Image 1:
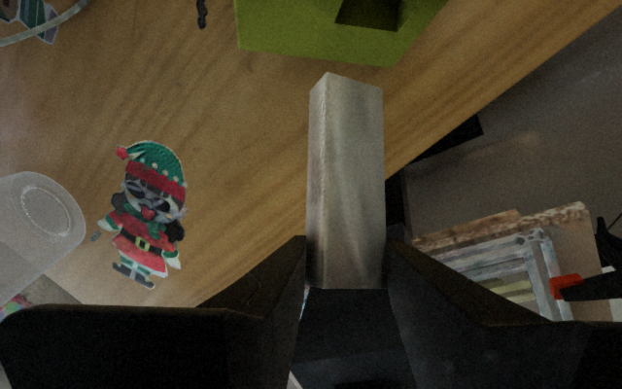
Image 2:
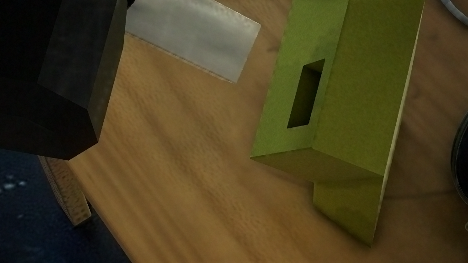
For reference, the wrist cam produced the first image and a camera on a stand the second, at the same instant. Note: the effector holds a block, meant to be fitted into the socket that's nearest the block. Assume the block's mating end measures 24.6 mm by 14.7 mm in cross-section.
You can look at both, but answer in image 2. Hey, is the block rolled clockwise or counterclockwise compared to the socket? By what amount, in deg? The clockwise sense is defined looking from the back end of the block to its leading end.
14 degrees clockwise

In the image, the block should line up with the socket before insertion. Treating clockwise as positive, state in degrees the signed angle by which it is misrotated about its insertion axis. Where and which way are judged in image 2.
+14°

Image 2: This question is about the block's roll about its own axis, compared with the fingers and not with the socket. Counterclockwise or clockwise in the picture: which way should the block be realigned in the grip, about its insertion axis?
counterclockwise

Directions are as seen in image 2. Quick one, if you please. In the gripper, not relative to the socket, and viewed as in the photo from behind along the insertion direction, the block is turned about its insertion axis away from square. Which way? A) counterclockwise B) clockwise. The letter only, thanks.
B

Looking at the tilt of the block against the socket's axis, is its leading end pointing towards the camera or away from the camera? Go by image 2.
away

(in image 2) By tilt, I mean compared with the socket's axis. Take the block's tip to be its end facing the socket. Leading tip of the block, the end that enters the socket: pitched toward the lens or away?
Away

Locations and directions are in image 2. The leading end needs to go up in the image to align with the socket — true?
no

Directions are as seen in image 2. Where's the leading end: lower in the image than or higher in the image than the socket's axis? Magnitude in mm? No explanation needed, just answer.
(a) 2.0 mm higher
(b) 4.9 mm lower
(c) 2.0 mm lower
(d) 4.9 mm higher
d

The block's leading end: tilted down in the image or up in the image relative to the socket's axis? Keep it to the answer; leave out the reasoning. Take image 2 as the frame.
down

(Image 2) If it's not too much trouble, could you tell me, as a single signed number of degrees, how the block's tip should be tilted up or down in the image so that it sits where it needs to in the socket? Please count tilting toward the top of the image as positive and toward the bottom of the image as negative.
+3°

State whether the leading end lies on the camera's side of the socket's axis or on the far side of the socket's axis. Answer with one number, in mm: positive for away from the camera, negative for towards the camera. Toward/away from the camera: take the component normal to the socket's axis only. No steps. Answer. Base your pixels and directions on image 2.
+10.9

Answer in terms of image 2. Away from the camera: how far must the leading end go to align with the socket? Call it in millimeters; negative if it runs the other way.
-10.9
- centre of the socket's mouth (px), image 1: (374, 13)
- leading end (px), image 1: (345, 89)
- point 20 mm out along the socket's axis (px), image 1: (373, 63)
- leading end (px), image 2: (241, 52)
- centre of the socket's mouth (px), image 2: (305, 93)
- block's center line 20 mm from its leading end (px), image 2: (197, 31)
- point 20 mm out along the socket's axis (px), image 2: (261, 75)
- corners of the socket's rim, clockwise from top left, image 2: (303, 65), (325, 57), (308, 124), (286, 129)
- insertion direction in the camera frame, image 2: [0.87, 0.33, 0.37]
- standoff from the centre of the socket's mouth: 27.0 mm
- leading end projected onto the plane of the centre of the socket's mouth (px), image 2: (299, 77)
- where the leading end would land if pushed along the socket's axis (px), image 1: (346, 25)

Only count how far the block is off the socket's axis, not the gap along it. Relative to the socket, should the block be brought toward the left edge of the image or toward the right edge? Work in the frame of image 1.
It should be brought toward the right edge.

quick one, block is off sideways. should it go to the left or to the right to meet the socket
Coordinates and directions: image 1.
to the right

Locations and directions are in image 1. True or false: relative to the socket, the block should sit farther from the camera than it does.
False

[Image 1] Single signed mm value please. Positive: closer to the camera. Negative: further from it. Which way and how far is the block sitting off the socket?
-5.7
